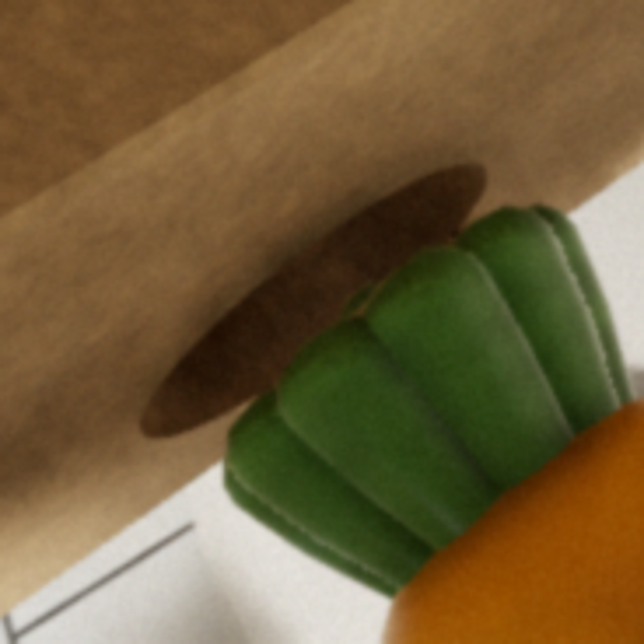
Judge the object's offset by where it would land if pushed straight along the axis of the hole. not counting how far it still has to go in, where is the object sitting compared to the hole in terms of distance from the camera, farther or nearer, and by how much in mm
nearer, 6.2 mm
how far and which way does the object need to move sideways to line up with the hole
2.3 mm left
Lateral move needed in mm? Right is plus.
-2.3 mm
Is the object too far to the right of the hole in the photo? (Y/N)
Y
